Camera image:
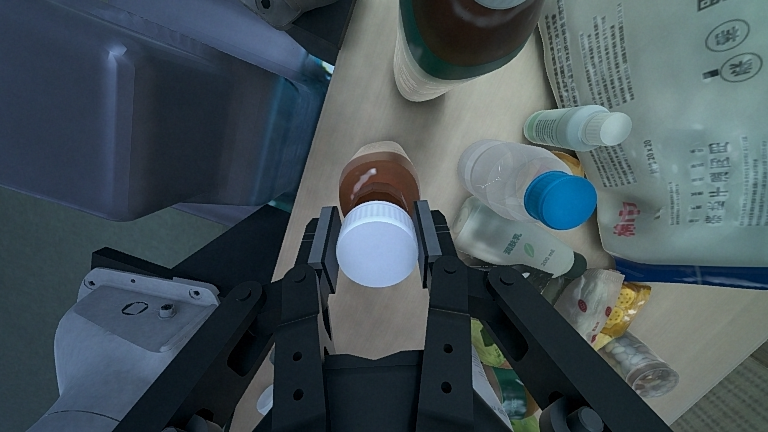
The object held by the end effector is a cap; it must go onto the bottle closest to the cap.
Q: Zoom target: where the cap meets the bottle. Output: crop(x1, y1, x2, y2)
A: crop(300, 160, 450, 310)
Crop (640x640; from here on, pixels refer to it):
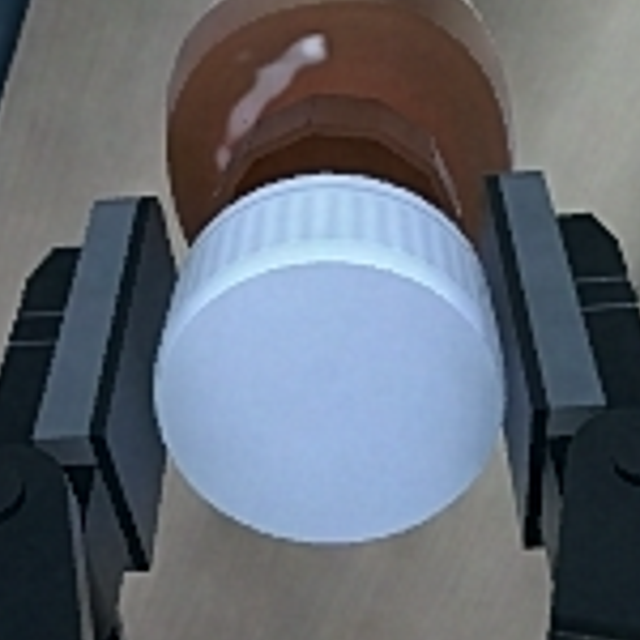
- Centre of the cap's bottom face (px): (332, 312)
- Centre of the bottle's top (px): (334, 248)
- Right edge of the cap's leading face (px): (487, 321)
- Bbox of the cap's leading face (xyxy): [177, 169, 488, 438]
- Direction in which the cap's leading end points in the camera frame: [-0.01, -0.46, 0.89]
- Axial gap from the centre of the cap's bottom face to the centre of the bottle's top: 6 mm
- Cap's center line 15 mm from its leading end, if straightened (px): (328, 365)
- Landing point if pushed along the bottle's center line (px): (333, 294)
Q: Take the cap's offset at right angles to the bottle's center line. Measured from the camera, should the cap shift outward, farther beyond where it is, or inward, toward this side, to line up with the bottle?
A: Inward
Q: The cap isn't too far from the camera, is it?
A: Yes, it is.
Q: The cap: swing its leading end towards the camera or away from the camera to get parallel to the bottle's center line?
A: Away
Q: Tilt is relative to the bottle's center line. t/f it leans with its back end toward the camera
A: false
